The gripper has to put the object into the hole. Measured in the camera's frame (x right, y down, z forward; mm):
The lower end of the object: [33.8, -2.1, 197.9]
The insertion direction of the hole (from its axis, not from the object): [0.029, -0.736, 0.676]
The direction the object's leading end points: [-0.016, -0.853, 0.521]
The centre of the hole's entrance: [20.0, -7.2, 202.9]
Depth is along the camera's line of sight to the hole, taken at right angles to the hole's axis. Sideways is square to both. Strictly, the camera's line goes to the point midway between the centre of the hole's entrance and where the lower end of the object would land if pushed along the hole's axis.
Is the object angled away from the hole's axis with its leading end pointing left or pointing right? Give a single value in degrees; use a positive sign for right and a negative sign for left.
-1
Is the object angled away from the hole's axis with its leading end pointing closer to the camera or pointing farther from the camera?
Closer
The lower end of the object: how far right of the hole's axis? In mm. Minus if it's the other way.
+13.9
